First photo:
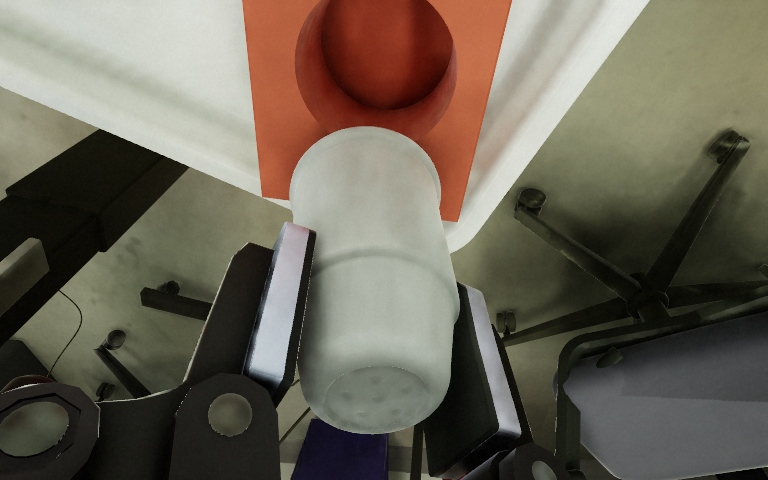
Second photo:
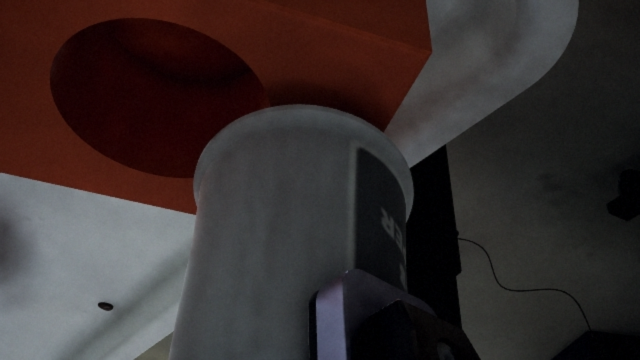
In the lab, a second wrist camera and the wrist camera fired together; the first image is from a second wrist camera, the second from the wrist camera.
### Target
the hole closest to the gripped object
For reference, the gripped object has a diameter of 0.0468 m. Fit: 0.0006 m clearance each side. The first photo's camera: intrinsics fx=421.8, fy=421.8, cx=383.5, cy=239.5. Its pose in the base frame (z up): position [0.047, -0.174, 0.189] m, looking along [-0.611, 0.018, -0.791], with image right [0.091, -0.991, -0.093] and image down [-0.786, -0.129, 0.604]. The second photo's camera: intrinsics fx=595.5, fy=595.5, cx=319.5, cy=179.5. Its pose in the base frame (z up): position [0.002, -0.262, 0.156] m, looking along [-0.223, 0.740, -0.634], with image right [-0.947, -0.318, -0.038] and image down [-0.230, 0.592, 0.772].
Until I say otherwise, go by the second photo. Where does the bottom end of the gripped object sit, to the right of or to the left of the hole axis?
Right
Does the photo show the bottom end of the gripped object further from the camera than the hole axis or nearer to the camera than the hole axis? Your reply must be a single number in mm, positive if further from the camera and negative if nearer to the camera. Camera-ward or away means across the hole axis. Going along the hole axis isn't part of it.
+1.8
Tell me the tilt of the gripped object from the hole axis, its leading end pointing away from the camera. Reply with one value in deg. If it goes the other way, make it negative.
+9
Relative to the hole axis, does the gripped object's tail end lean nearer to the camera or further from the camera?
Nearer
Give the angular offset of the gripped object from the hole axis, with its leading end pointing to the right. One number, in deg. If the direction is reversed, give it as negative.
+2
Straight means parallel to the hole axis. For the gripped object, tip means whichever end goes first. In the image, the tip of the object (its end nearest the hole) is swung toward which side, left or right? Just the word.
right
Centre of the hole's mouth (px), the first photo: [375, 74]
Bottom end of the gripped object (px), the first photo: [365, 197]
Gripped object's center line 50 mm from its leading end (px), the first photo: [372, 310]
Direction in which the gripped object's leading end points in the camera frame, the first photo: [-0.06, -0.58, 0.81]
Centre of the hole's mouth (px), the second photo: [163, 109]
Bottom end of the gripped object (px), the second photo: [303, 192]
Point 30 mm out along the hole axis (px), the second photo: [130, 219]
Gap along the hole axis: 14.8 mm
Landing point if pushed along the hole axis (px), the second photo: [307, 141]
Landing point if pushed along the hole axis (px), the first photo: [371, 174]
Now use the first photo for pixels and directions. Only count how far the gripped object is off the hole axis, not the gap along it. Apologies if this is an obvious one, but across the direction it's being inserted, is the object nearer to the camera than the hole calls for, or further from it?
further
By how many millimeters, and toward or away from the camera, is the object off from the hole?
32.2 mm away from the camera.
